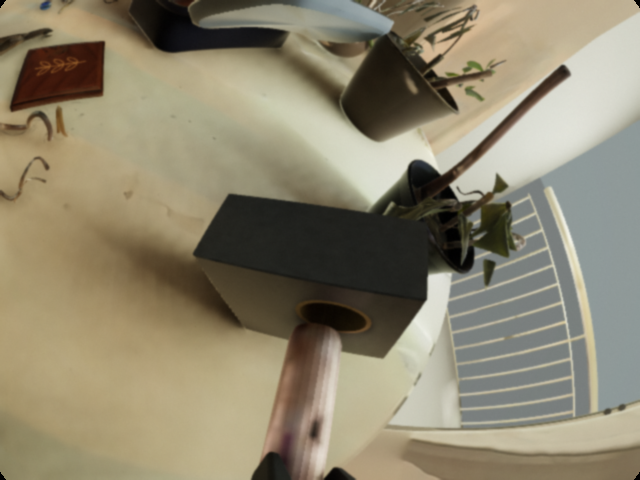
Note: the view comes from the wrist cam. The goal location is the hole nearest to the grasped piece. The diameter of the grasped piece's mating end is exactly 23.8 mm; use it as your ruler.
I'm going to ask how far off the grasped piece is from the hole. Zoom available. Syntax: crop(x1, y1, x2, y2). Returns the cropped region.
crop(180, 230, 420, 470)
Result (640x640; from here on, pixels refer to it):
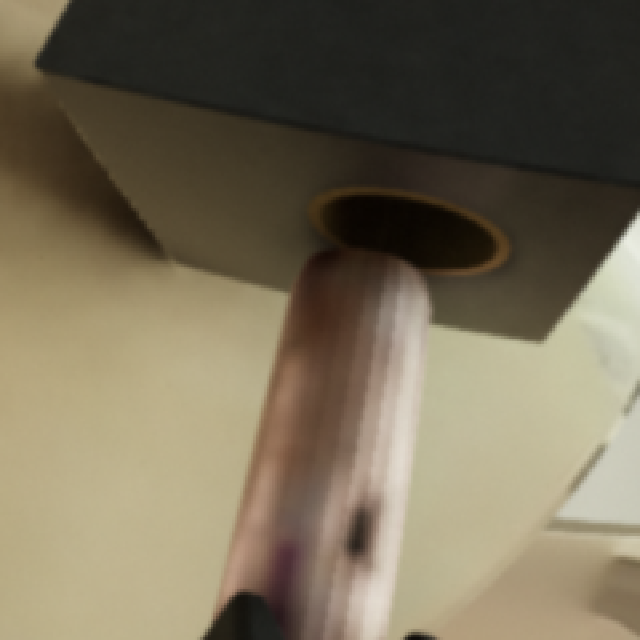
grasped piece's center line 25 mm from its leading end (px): (340, 416)
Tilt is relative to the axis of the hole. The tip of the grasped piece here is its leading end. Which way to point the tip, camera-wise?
Toward the camera.
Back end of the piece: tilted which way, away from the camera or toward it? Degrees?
Toward the camera, 8°
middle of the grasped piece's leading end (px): (365, 276)
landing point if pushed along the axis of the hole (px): (367, 267)
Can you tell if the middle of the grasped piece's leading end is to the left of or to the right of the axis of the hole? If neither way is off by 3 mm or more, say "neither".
left
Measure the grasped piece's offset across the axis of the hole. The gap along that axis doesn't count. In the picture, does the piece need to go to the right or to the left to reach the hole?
It needs to go to the right.
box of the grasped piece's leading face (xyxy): [303, 245, 427, 303]
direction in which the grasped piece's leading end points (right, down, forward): [0.15, -0.69, 0.71]
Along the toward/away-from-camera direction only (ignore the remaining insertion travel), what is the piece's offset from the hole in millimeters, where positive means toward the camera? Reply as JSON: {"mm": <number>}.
{"mm": -18.6}
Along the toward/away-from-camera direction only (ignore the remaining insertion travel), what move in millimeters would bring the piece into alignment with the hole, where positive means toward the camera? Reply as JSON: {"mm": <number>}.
{"mm": 18.6}
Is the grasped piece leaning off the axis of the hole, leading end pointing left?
yes
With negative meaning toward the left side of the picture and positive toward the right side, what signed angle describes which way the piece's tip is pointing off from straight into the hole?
-4°
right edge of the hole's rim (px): (497, 255)
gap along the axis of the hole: 0.0017 m
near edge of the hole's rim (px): (418, 200)
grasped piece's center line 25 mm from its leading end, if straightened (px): (328, 417)
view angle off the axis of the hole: 69°
